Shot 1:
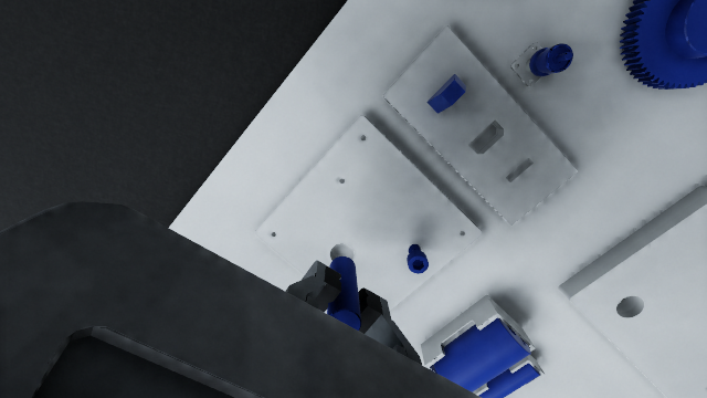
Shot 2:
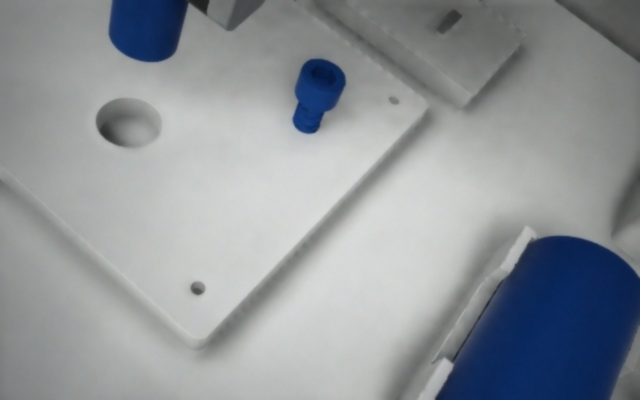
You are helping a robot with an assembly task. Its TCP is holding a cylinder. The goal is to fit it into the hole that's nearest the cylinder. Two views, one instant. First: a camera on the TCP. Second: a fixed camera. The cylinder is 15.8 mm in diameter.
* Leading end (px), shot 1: (342, 267)
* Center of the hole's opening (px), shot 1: (342, 254)
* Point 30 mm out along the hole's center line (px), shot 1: (337, 278)
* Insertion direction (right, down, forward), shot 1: [0.07, -0.29, 0.95]
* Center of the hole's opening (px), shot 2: (129, 121)
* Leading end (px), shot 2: (143, 38)
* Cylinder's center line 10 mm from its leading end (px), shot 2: (149, 5)
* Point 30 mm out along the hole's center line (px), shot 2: (129, 37)
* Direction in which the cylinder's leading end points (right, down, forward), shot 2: [-0.37, 0.50, 0.78]
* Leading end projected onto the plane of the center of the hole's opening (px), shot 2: (142, 108)
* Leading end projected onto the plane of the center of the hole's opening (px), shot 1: (346, 248)
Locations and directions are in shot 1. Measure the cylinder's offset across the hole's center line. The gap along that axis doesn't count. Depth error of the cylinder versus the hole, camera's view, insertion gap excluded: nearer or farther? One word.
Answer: nearer
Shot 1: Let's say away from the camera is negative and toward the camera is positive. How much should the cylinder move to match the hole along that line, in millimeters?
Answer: -5.4 mm
